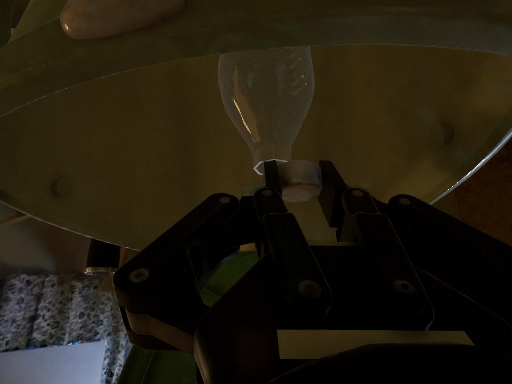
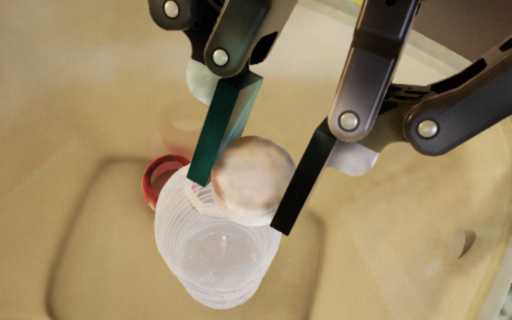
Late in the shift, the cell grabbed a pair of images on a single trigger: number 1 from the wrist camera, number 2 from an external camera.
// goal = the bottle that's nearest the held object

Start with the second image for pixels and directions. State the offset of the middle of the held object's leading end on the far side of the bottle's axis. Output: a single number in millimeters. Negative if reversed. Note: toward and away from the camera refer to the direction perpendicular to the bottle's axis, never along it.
-4.4
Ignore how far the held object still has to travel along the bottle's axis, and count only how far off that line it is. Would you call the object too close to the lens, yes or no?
Yes
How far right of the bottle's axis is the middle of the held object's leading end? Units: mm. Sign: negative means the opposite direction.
13.1
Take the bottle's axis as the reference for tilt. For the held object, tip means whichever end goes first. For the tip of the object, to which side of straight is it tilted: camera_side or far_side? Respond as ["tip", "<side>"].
["tip", "camera_side"]
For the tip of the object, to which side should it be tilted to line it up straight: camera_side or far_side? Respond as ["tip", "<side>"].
["tip", "far_side"]
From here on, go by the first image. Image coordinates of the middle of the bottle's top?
(272, 168)
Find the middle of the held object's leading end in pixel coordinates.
(296, 171)
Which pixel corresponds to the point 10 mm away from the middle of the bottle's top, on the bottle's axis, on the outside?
(273, 183)
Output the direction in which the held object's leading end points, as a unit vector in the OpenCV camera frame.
[0.00, -0.91, 0.42]
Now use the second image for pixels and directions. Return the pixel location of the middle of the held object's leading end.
(252, 188)
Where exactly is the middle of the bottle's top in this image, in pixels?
(215, 179)
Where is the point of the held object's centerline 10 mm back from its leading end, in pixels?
(253, 176)
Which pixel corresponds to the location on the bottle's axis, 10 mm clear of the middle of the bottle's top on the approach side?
(215, 168)
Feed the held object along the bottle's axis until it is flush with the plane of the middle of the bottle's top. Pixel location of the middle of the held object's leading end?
(251, 192)
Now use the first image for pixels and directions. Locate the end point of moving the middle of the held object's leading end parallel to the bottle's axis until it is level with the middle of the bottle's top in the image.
(296, 165)
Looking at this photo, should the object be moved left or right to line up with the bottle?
It should be moved left.
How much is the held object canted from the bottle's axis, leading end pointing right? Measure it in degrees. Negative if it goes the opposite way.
2
